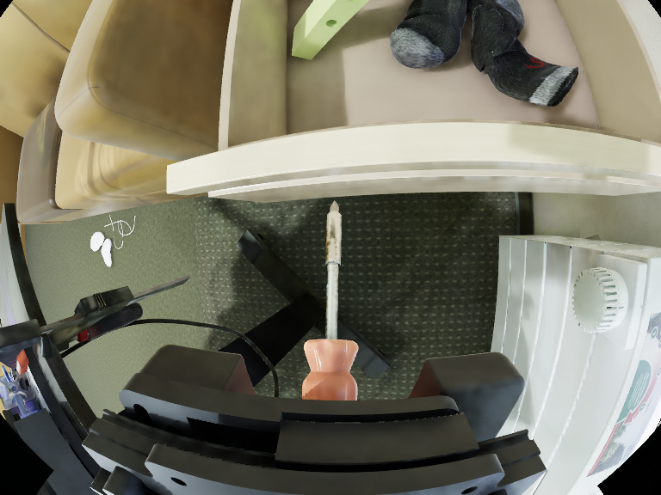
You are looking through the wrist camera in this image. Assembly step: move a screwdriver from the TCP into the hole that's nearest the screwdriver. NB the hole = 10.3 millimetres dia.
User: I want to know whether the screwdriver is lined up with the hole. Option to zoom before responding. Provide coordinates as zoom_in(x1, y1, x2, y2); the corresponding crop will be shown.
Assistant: zoom_in(200, 0, 490, 290)
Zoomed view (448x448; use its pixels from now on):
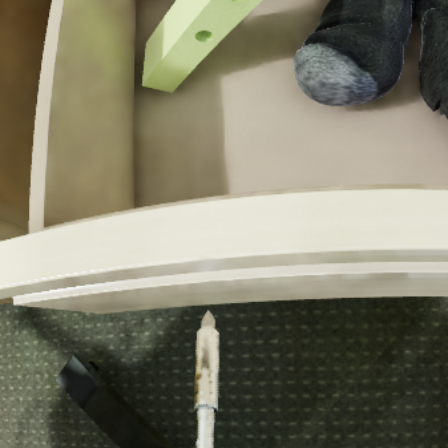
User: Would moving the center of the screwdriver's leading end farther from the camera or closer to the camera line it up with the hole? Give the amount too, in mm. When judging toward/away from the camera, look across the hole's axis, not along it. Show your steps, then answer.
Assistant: Leading end at (208, 311), hole at (204, 36)
Gap along the axis ≈ 149.9 mm
Pushed straight in, it lands at (214, 36)
Its miss has a component of 0.5 px closer to the camera
Scale that way ≈ 1.12 px/mm
Offset = 0.5 / 1.12 = 0.4 mm
Answer: Farther, 0.4 mm
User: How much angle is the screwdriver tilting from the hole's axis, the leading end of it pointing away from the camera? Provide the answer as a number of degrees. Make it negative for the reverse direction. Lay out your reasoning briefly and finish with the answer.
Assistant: If it were straight, the screwdriver would be seen about 86° from end-on
It's seen about 56° from end-on
Its back end leans 86 - 56 = 30° closer to the camera, so its leading end points farther from the camera
Answer: 30
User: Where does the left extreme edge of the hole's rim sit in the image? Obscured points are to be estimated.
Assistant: (194, 36)
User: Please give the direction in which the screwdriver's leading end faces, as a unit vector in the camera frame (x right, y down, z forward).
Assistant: [0.03, -0.91, 0.41]
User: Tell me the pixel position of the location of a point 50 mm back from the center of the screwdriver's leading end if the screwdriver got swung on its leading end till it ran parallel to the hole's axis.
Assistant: (205, 423)
